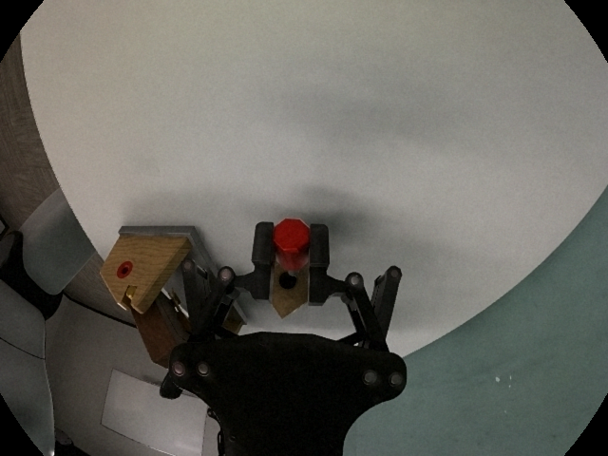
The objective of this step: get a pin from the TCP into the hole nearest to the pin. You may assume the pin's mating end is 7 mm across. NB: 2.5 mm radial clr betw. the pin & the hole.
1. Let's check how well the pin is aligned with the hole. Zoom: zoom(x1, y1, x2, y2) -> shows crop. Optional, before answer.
zoom(240, 230, 340, 330)
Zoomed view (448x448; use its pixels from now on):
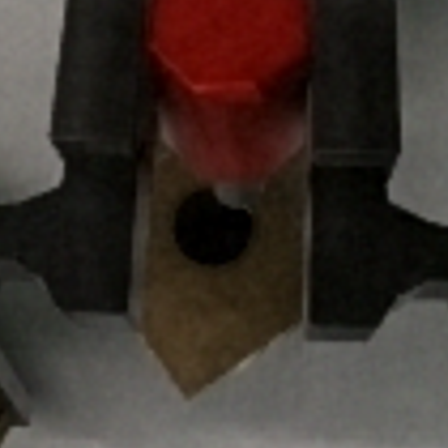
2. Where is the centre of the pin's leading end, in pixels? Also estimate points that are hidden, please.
(238, 187)
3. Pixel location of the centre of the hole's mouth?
(212, 226)
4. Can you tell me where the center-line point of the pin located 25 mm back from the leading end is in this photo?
(235, 126)
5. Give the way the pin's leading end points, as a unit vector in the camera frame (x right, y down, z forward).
[-0.02, 0.46, 0.89]
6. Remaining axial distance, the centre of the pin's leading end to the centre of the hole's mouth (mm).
Hard to tell from nearly end-on: roughly 8 to 25 mm. A look from the side would help.
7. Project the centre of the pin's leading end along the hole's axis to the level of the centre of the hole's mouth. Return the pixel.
(246, 198)
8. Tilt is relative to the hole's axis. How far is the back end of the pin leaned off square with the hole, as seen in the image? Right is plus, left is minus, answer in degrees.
4.5°
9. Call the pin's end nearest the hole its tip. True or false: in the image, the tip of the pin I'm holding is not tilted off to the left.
False
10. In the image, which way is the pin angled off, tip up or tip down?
Tip down
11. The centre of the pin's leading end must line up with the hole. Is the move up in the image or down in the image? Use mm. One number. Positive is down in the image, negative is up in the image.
4
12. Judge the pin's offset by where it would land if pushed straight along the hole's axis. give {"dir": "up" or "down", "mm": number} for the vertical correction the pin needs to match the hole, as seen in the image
{"dir": "down", "mm": 4}
